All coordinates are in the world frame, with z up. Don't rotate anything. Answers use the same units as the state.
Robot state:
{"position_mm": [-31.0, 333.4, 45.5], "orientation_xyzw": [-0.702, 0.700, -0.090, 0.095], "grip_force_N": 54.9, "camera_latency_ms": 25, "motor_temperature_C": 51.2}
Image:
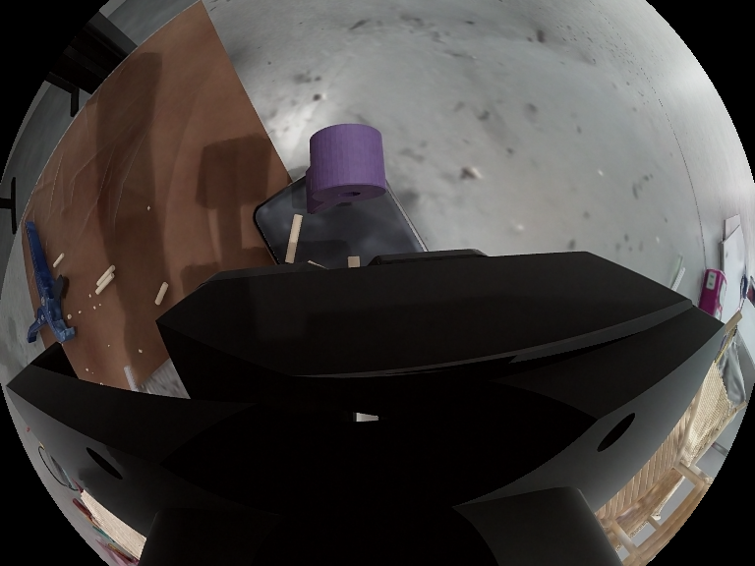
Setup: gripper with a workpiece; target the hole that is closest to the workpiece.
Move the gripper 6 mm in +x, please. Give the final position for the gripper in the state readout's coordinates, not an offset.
[-25.0, 333.4, 45.5]
